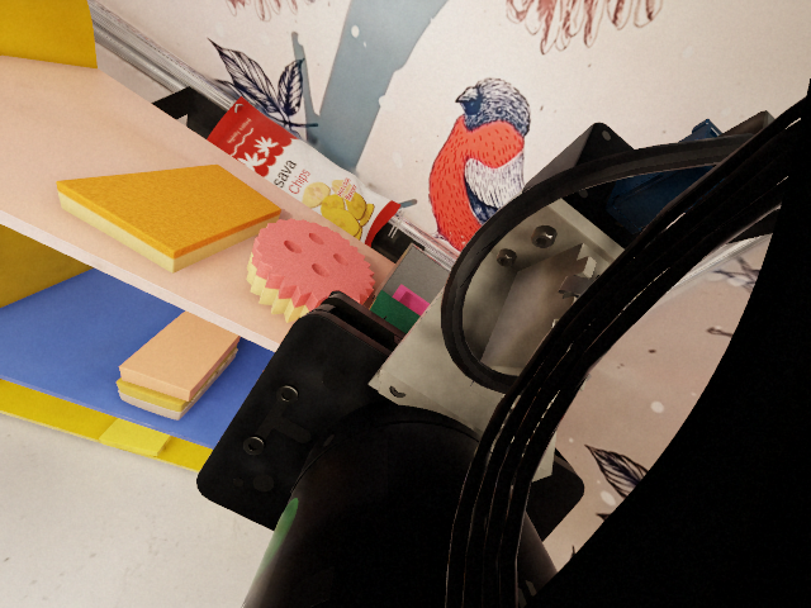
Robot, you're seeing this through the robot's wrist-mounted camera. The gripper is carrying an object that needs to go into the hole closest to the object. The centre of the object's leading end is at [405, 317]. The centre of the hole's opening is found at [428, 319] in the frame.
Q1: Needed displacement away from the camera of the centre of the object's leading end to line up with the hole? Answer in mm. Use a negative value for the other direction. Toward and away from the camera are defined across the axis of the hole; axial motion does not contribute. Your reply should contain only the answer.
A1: +6.0

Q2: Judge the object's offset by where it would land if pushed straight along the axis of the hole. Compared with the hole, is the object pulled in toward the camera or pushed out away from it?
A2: Pulled in

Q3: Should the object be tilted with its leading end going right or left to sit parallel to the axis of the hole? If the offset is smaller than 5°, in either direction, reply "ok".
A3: ok

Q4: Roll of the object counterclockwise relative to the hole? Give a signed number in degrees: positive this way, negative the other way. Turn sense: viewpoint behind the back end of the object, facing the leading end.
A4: +1

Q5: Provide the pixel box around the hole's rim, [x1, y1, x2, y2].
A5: [393, 290, 462, 345]

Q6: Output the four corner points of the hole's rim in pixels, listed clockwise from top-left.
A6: [406, 290], [462, 329], [448, 345], [393, 308]

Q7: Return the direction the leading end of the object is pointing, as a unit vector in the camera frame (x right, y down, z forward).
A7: [0.05, -0.31, 0.95]

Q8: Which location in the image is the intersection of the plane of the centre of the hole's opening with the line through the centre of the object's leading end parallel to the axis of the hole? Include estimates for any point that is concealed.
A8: [405, 316]

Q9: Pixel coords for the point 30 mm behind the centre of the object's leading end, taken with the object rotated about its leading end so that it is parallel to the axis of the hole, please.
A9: [405, 330]

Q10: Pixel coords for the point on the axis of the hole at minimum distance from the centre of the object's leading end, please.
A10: [428, 319]
